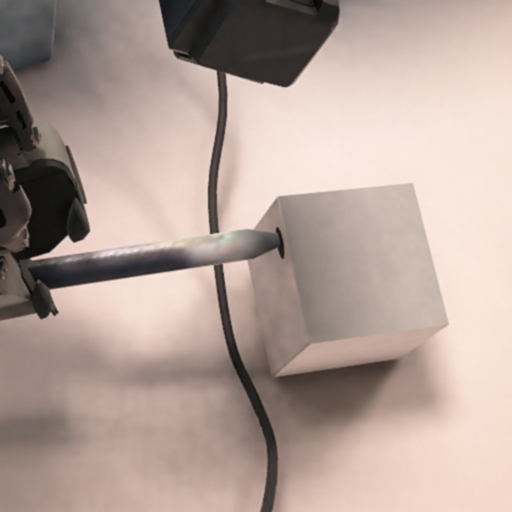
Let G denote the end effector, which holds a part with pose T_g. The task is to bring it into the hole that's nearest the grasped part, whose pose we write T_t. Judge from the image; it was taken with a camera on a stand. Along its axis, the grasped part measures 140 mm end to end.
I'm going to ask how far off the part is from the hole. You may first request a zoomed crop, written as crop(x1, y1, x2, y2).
crop(180, 170, 320, 310)
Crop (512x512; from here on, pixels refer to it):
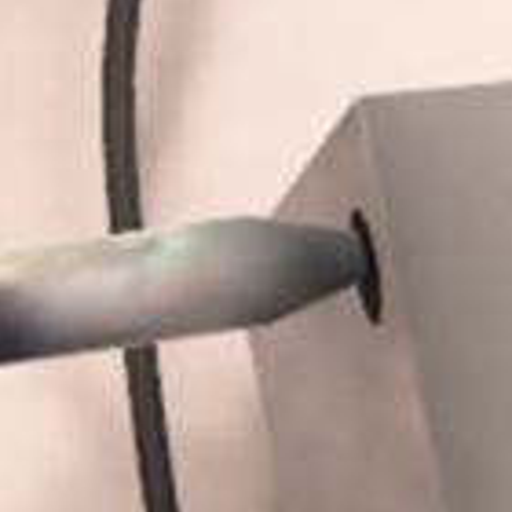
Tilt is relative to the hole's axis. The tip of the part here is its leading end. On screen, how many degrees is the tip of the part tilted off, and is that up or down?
2°, up
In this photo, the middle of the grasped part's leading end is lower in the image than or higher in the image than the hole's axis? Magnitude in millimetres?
1.2 mm higher
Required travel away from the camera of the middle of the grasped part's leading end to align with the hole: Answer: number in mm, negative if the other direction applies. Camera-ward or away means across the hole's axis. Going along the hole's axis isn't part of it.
+6.4
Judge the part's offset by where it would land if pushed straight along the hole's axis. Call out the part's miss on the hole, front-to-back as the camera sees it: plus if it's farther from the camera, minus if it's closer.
-6.4 mm
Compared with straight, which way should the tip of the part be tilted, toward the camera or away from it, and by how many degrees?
Away from the camera, 8°
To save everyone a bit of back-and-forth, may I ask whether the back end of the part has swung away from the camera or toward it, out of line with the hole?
Away
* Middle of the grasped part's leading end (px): (361, 255)
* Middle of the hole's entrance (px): (365, 267)
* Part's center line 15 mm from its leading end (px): (207, 278)
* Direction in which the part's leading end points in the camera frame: [0.97, -0.15, 0.18]
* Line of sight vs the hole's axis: 71°
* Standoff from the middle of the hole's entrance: 2.5 mm
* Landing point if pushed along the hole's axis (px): (386, 252)
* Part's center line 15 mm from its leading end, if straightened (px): (211, 271)
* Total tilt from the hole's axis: 8°
